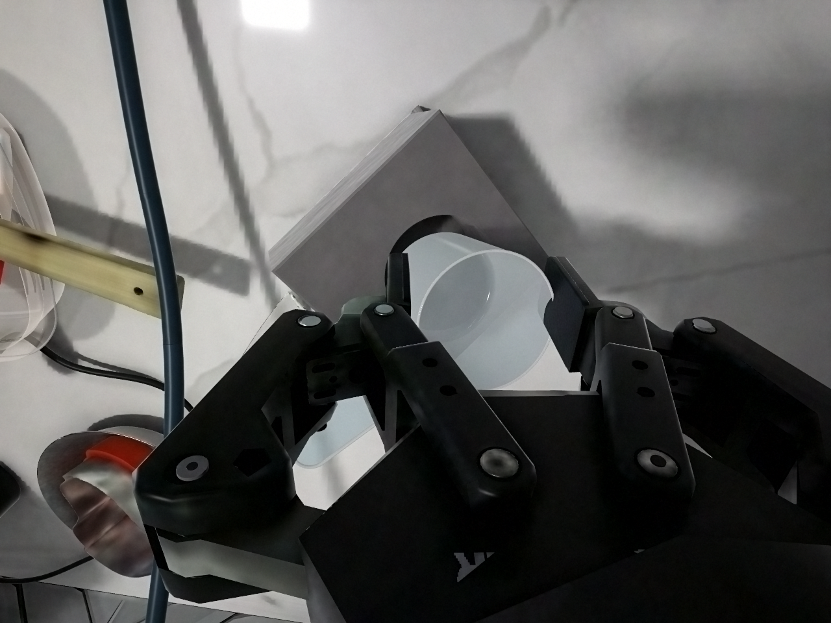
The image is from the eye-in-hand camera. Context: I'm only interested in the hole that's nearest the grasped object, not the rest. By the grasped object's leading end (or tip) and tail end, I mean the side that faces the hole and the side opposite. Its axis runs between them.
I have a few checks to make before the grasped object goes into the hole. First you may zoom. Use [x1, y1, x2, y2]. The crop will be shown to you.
[330, 190, 570, 430]
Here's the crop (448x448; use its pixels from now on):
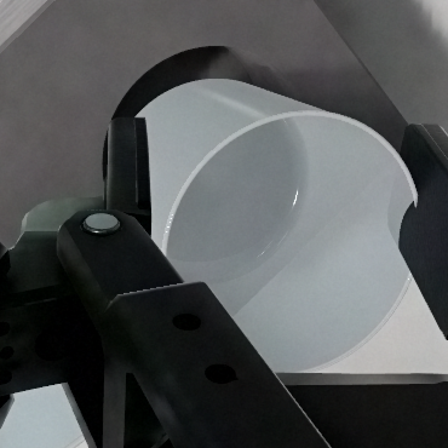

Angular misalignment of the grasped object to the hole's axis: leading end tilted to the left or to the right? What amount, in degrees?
right, 1 deg

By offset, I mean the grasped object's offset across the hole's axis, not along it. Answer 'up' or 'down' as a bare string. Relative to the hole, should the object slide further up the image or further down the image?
up

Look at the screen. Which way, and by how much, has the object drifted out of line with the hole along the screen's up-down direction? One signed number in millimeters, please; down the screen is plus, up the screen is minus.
+5 mm

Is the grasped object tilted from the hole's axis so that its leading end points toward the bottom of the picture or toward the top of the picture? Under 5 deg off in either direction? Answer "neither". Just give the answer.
neither
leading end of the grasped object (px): [206, 182]
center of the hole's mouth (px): [209, 157]
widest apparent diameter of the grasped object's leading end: 206 px
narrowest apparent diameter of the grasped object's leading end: 188 px
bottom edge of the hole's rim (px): [208, 261]
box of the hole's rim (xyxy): [102, 46, 310, 261]
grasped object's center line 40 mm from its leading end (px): [279, 237]
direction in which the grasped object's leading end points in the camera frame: [-0.27, -0.29, 0.92]
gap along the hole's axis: 1 mm
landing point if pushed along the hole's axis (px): [204, 180]
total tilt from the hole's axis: 2 deg
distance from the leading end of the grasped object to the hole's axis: 5 mm
